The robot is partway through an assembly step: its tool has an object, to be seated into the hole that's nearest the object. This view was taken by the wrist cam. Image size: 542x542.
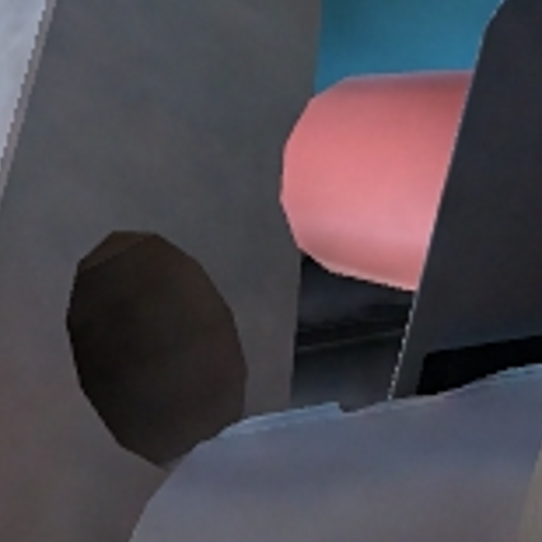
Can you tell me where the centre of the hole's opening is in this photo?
[162, 346]

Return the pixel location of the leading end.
[335, 173]

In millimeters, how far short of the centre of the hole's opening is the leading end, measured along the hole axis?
13 mm

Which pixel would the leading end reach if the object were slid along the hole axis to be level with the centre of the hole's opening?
[173, 259]

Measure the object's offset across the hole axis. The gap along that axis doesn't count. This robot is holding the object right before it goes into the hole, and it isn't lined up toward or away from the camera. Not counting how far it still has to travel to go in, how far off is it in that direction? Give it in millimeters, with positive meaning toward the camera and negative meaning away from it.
-5 mm

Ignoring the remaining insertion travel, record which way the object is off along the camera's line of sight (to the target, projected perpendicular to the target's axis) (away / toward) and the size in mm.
Away, 5 mm

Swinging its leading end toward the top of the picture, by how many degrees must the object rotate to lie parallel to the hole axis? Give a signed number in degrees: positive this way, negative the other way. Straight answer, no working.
-21.5

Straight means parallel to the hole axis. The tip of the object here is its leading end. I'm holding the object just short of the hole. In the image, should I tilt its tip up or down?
Down

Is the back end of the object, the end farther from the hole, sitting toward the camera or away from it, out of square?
Toward the camera

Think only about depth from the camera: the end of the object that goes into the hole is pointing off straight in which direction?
Away from the camera

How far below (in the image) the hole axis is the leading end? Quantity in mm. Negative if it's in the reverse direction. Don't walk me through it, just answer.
-5

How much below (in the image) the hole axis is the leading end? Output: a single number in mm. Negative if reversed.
-5

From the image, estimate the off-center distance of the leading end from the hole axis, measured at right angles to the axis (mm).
6
